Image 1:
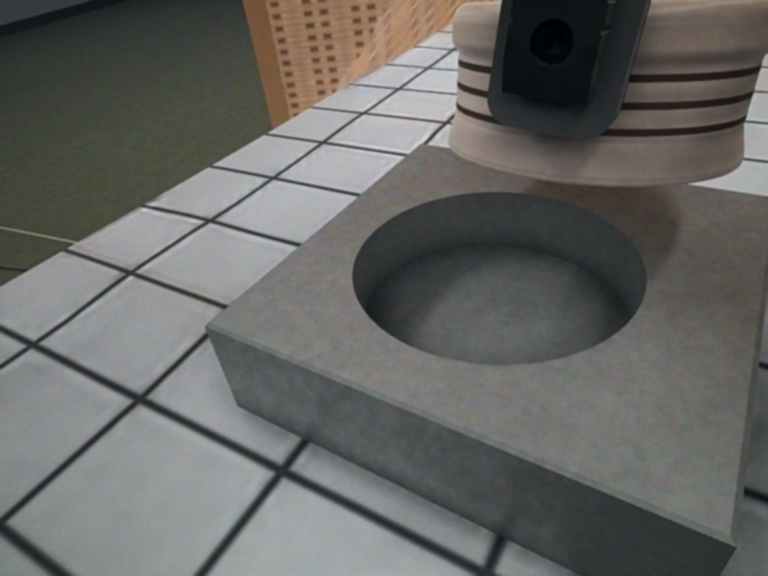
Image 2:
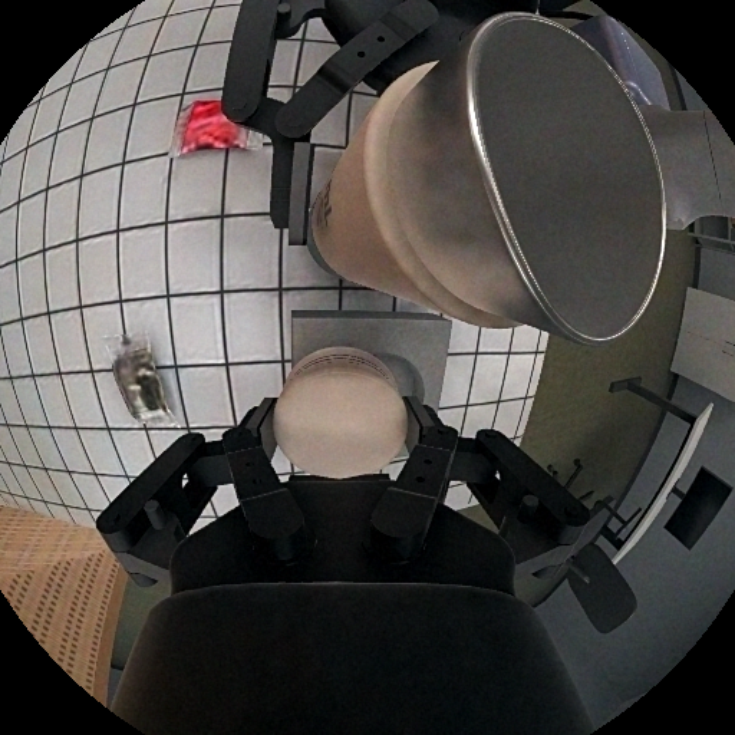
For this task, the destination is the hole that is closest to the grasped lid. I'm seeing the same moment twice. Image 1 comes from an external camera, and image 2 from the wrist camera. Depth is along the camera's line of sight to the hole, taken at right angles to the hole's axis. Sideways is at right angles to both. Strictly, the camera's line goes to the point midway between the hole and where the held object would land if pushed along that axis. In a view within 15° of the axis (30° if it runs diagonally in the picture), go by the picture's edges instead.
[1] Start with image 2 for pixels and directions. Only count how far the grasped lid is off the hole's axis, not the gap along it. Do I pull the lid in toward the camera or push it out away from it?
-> Push it out away from the camera, 23.6 mm.
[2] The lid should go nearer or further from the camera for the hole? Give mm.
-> Further, 23.6 mm.
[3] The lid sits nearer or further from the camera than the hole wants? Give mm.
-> Nearer, 23.6 mm.
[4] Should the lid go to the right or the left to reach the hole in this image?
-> The right
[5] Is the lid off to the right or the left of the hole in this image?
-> The left
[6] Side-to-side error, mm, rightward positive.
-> -19.6 mm
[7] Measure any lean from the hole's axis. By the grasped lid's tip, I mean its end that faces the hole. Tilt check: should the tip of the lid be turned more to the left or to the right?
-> left
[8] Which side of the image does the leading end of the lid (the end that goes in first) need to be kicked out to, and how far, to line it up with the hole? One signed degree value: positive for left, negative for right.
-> 10.3°
